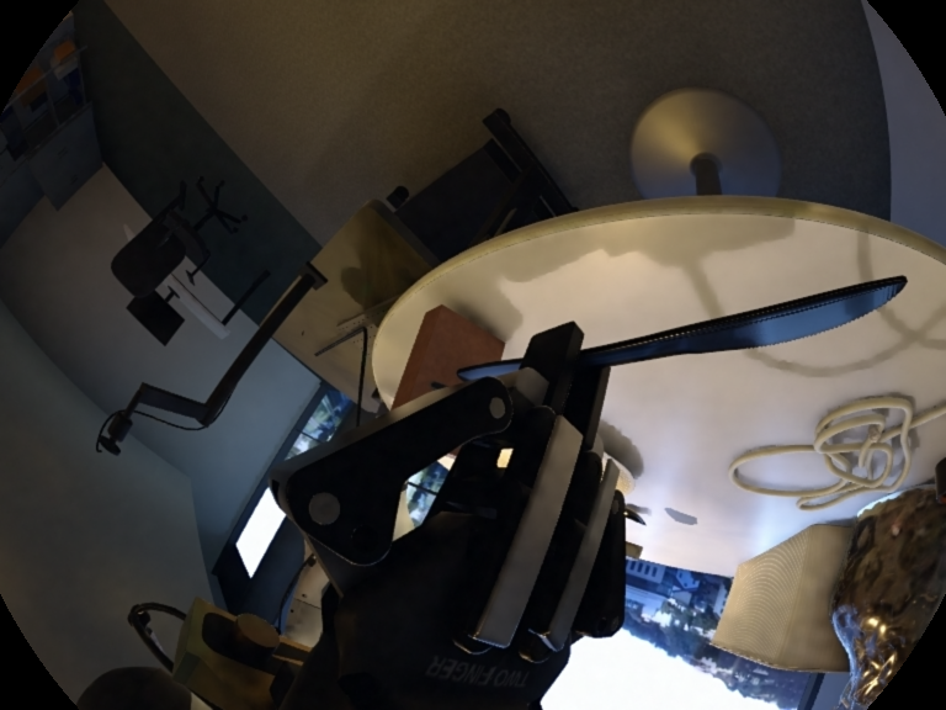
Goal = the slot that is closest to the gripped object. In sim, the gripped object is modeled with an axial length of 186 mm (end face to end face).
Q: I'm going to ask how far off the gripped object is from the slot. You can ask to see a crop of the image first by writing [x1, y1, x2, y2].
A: [400, 330, 530, 460]
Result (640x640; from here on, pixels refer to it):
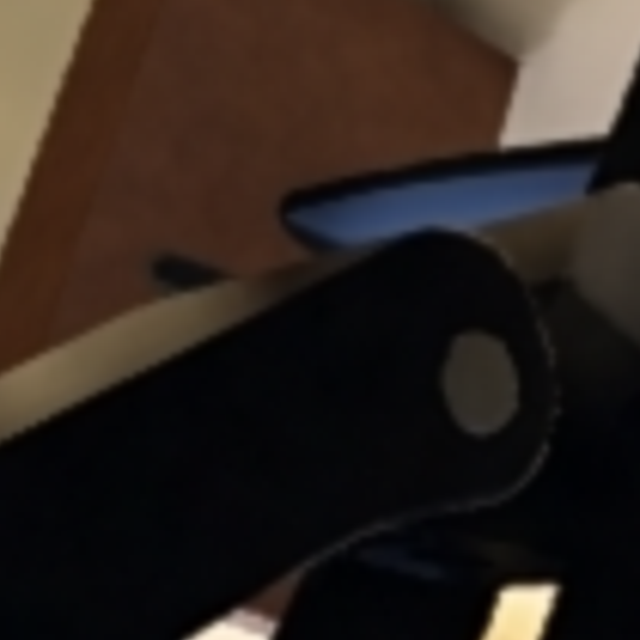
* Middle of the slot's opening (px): (233, 306)
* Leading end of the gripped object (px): (315, 244)
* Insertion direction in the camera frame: [-0.58, 0.15, 0.80]
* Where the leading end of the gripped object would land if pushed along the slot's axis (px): (206, 263)
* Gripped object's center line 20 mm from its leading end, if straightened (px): (432, 224)
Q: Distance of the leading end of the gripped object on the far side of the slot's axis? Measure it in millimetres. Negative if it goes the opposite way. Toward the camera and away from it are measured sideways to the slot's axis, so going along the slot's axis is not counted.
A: -2.8
